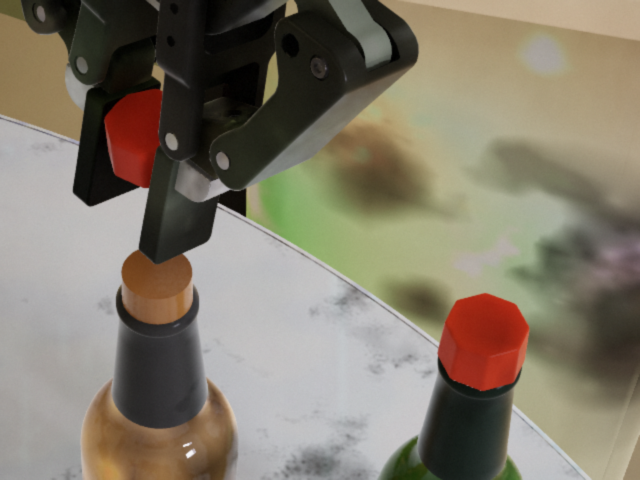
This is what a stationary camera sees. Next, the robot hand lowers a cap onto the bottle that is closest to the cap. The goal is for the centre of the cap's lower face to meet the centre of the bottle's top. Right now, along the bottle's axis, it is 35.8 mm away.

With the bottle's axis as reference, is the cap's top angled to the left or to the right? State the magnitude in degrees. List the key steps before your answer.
Lower end at [153, 153]
10 mm back along its center line: [149, 129]
If it were straight, that would be at [153, 127]
The difference has a component of 3.4 px to the left
At about 3.75 px/mm, that's 3.4 / 3.75 = 0.9 mm
Its top leans asin(0.9 / 10) = 5° that way, so its lower end points to the right
Answer: Left, 5°
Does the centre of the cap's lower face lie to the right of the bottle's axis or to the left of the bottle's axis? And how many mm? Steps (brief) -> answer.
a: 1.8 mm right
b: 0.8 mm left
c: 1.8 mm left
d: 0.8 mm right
Lower end at [153, 153], bottle at [156, 271]
Gap along the axis ≈ 35.8 mm
Pushed straight on, it lands at [154, 241]
Its miss has a component of 2.7 px to the left
Scale that way ≈ 3.53 px/mm
Offset = 2.7 / 3.53 = 0.8 mm
Answer: b
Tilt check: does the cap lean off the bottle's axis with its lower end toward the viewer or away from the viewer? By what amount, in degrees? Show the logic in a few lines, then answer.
Lower end at [153, 153]
10 mm back along its center line: [149, 129]
If it were straight, that would be at [153, 127]
The difference has a component of 1.7 px toward the viewer
At about 2.63 px/mm, that's 1.7 / 2.63 = 0.6 mm
Its top leans asin(0.6 / 10) = 3° that way, so its lower end points away from the viewer
Answer: Away, 3°
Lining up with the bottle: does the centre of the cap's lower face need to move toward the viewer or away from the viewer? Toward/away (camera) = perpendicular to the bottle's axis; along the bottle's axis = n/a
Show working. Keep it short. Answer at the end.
Lower end at [153, 153], bottle at [156, 271]
Gap along the axis ≈ 35.8 mm
Pushed straight on, it lands at [154, 241]
Its miss has a component of 30.2 px away from the viewer
Scale that way ≈ 2.64 px/mm
Offset = 30.2 / 2.64 = 11.4 mm
Answer: Toward
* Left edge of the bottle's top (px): [120, 272]
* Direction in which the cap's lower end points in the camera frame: [0.02, 0.61, 0.79]
